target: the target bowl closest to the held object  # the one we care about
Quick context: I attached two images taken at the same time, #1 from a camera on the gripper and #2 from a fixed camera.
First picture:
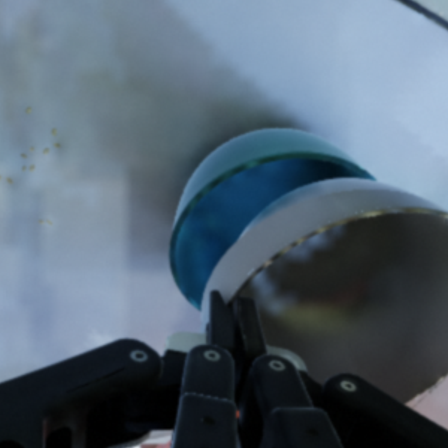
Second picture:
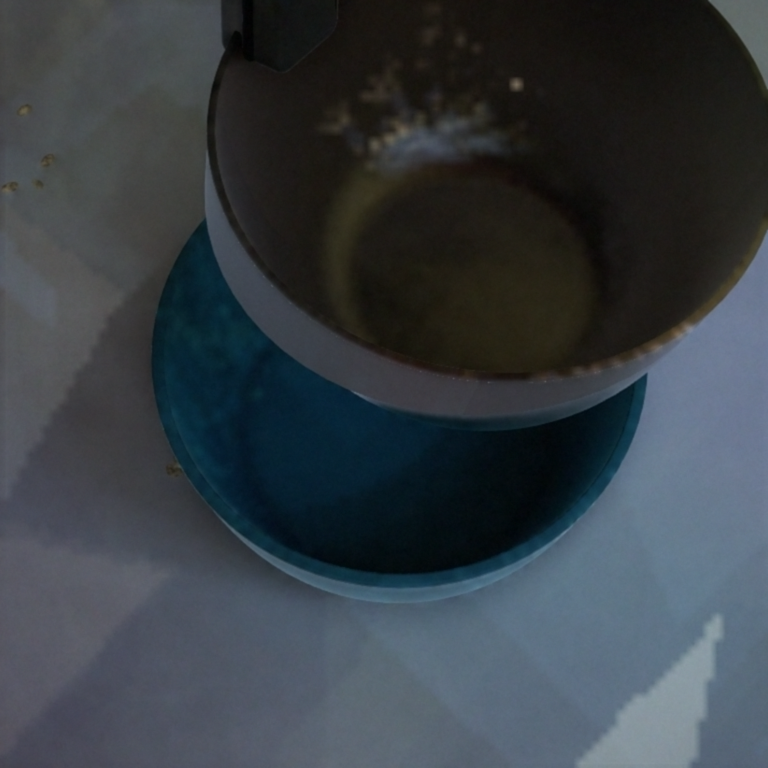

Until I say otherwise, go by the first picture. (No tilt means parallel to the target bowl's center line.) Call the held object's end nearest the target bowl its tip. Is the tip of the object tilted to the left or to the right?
The tip is tilted to the left.
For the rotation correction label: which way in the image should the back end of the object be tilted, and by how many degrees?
Left, 3°
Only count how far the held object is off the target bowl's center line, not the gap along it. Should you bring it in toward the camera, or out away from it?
Out away from it
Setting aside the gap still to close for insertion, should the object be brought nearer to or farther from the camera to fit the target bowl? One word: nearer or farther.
farther
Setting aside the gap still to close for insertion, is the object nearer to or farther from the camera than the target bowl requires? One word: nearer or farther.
nearer
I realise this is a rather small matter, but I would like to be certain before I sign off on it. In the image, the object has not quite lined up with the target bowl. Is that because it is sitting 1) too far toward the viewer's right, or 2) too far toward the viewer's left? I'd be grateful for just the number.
1
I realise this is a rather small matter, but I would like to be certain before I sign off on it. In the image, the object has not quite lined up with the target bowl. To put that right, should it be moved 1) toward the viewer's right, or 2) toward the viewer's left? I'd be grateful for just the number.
2
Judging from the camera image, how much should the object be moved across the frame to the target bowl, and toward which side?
16.0 mm toward the left
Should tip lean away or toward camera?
toward
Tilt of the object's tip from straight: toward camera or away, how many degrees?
Away, 5°
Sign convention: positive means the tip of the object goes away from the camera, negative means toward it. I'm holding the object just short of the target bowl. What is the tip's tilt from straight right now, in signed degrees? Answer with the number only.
5
